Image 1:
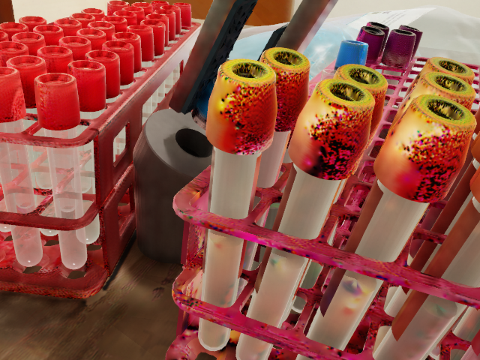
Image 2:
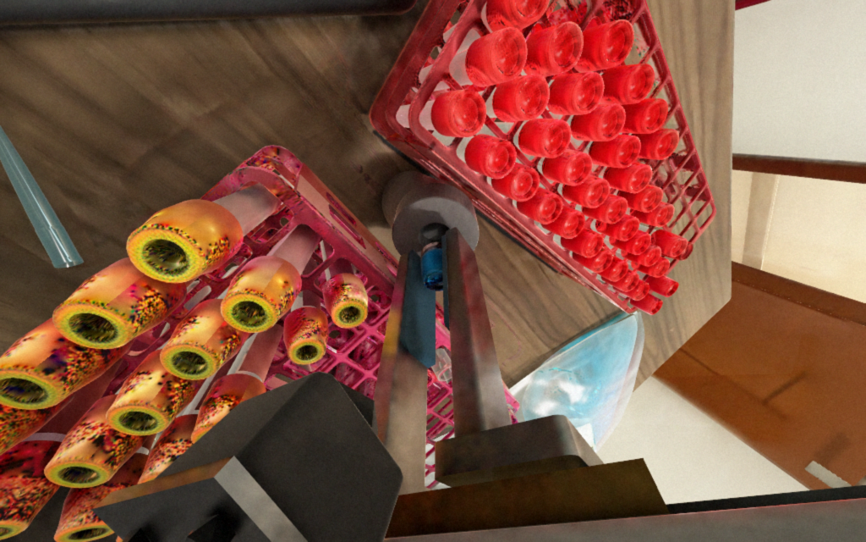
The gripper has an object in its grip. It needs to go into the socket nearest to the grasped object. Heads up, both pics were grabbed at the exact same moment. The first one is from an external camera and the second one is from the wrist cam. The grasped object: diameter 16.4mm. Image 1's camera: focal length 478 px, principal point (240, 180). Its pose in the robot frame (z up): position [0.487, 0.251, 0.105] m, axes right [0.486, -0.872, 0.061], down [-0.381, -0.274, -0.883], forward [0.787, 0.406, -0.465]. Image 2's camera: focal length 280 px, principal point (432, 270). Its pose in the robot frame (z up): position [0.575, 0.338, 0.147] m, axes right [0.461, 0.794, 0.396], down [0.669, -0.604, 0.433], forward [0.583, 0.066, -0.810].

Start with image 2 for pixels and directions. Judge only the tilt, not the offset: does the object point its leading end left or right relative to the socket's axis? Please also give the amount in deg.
2° left

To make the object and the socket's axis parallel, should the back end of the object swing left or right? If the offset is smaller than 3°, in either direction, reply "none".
none

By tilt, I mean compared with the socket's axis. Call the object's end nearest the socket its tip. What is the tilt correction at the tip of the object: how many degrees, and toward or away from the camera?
3° away from the camera

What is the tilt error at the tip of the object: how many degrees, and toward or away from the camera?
3° toward the camera

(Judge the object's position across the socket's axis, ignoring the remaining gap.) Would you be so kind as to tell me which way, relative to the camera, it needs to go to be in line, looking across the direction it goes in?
Toward the camera

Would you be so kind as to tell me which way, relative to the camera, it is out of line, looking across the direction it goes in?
Away from the camera
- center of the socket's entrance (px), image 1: (194, 142)
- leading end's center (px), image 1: (208, 121)
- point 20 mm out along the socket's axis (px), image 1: (213, 108)
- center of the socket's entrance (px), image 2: (435, 237)
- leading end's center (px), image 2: (437, 254)
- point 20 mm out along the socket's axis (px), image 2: (435, 261)
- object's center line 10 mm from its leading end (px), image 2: (437, 268)
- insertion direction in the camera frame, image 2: [0.00, -0.66, 0.75]
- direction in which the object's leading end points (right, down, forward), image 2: [-0.03, -0.69, 0.72]
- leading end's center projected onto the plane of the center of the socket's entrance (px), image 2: (436, 240)
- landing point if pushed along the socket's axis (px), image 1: (197, 141)
